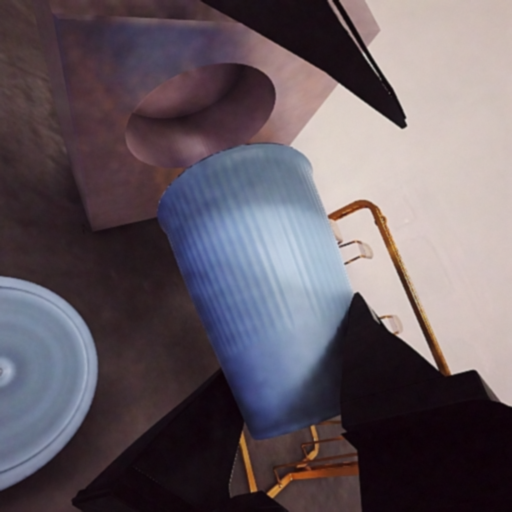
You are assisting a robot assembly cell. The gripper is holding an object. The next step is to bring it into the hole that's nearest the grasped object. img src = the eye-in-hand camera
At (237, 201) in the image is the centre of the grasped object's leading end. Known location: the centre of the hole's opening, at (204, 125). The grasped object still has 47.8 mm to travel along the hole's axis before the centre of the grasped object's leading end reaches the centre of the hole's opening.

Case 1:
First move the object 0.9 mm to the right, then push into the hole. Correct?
Not yet. That move goes the wrong way. Swing the object's tail end 13.6° further from the camera, pivoting on its leading end. Shift the object 0.9 mm to the left. Then slide it straight in.
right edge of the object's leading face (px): (312, 172)
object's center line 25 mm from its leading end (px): (252, 241)
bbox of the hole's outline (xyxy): [125, 63, 275, 168]
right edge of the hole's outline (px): (275, 95)
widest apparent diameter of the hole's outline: 158 px
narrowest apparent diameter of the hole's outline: 92 px
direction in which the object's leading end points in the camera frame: [-0.33, -0.87, 0.37]
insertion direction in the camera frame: [-0.38, -0.92, 0.14]
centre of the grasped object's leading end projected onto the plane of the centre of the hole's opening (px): (206, 124)
